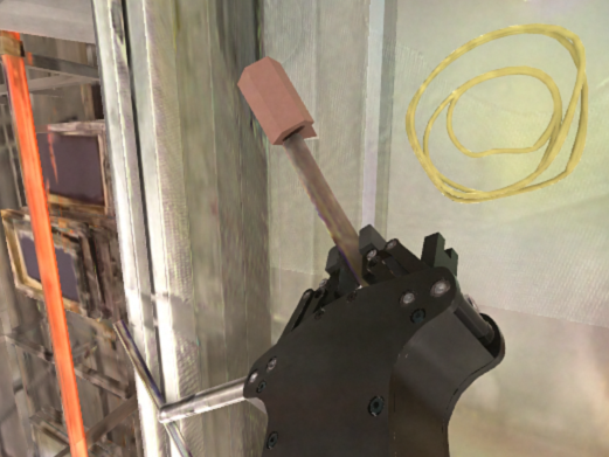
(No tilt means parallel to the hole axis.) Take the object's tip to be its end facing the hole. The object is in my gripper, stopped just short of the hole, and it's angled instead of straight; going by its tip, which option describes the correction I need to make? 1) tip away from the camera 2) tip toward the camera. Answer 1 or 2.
2
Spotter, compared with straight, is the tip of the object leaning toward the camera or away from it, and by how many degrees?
Away from the camera, 10°
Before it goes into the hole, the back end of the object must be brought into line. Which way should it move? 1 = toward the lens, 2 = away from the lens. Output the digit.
2
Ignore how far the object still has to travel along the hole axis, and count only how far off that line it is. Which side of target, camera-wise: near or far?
Far.
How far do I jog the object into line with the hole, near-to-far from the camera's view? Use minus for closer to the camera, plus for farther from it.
-4.2 mm
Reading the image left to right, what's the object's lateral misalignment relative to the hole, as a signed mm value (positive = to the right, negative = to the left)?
-2.9 mm
